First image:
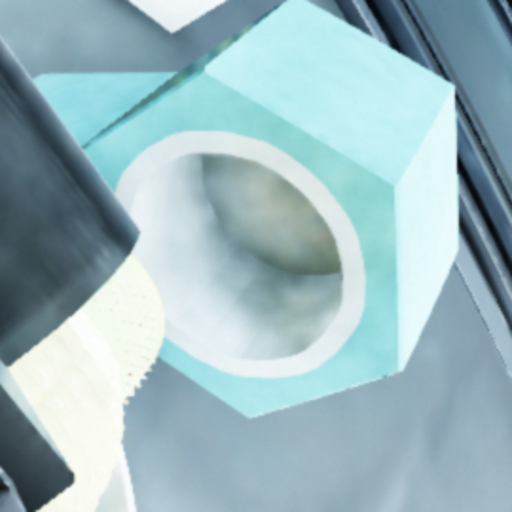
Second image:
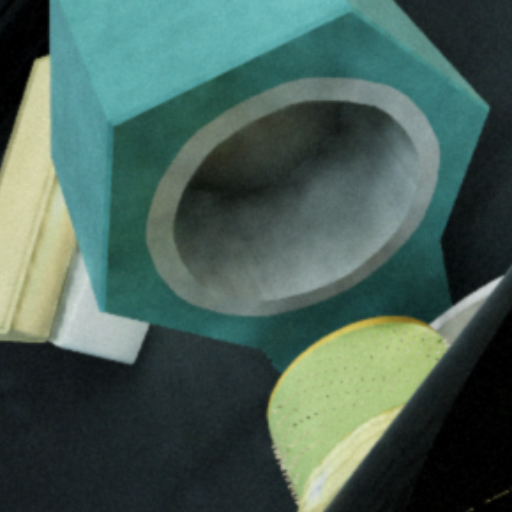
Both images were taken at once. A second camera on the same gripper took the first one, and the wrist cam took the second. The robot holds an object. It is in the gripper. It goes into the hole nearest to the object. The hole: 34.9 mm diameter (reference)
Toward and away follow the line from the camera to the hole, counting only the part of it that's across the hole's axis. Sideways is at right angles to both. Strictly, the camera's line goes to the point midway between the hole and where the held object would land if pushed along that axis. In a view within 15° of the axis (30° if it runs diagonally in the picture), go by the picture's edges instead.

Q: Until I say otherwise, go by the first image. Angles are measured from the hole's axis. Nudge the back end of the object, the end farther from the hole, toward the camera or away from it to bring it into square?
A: Away from it

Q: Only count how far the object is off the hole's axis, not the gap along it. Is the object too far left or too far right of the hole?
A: left

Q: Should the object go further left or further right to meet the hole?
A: right

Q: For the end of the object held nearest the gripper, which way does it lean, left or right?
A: right

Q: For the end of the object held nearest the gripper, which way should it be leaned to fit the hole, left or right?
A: left
